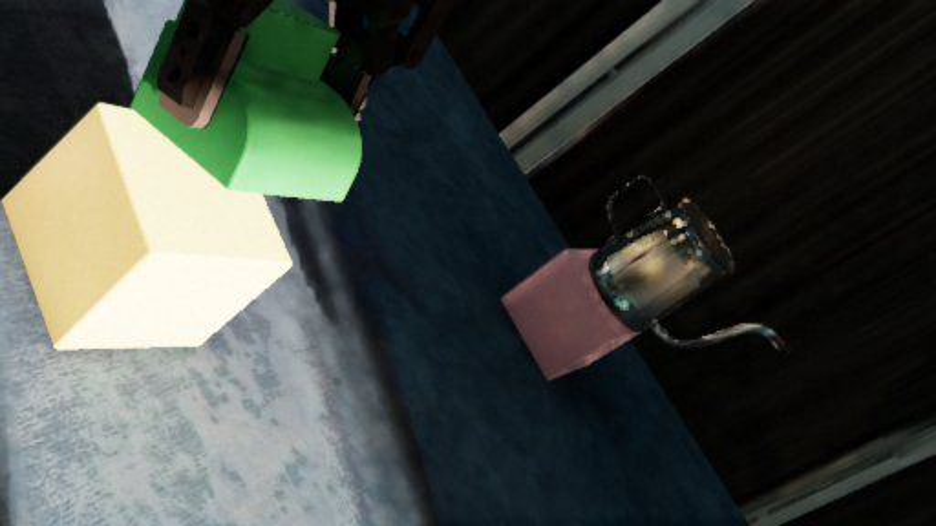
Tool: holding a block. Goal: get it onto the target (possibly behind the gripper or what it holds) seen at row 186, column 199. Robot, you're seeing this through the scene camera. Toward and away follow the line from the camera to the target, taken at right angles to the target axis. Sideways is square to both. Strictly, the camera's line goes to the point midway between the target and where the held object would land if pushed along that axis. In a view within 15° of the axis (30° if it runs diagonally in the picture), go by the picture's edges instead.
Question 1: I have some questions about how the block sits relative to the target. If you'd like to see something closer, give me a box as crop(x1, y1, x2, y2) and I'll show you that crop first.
crop(0, 20, 460, 480)
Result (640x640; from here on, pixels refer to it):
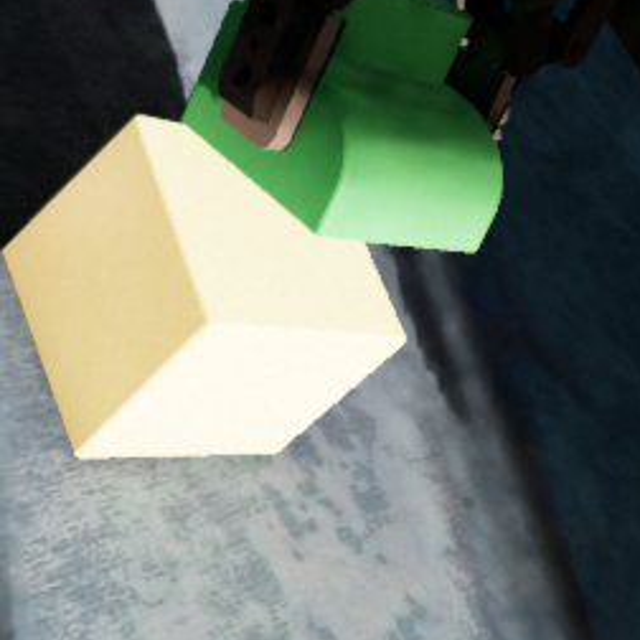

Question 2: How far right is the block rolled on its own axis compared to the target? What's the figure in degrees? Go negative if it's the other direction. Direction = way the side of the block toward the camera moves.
4.1

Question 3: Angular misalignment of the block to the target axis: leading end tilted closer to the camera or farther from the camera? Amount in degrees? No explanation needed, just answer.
closer, 15.9°

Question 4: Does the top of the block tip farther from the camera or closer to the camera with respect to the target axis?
farther

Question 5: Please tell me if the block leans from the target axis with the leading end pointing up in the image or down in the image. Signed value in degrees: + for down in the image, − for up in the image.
20.2

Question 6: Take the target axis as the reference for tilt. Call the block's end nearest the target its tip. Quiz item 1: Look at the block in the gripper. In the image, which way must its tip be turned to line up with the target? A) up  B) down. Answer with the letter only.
A
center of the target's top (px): [277, 231]
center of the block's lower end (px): [333, 190]
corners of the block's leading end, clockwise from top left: [167, 118], [345, 152], [482, 255], [317, 239]
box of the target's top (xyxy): [128, 108, 410, 340]
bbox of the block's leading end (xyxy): [167, 118, 482, 255]
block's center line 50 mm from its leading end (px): [409, 27]
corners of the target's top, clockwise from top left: [128, 108], [327, 151], [410, 340], [213, 330]
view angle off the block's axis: 74.4°
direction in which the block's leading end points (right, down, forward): [-0.48, 0.84, 0.26]
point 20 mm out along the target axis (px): [319, 191]
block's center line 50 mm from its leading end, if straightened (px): [451, 79]
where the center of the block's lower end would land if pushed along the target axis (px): [280, 239]
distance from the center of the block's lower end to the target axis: 3 mm
